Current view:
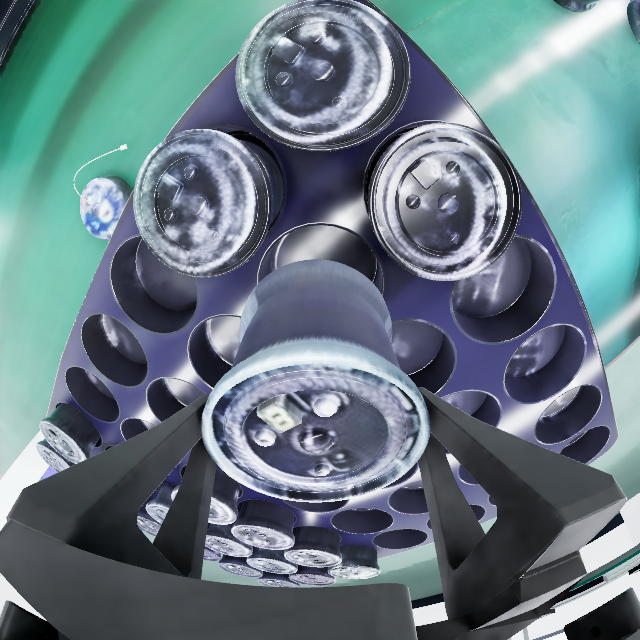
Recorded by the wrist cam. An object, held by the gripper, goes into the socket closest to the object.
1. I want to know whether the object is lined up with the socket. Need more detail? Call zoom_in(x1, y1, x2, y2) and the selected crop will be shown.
zoom_in(180, 170, 510, 500)
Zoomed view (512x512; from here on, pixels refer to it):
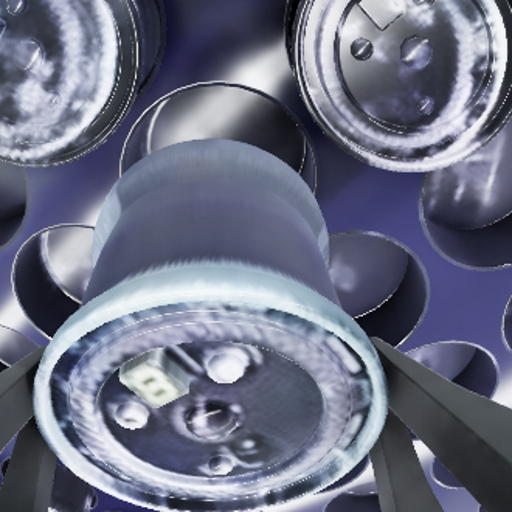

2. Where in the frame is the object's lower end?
(210, 244)

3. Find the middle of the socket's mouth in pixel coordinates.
(217, 180)

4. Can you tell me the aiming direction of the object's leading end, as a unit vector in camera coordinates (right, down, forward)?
[-0.01, -0.50, 0.86]

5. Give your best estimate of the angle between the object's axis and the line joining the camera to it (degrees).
32

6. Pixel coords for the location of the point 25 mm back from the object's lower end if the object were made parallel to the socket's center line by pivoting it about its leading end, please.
(201, 291)

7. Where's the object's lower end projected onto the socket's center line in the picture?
(207, 232)

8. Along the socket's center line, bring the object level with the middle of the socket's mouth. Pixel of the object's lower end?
(220, 191)

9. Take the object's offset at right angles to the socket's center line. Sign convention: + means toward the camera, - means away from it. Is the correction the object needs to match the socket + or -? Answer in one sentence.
The correction is +.

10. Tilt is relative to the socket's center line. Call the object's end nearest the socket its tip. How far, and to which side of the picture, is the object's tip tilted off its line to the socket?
5° to the left

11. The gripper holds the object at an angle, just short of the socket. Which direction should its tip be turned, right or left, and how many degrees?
Right, 5 degrees
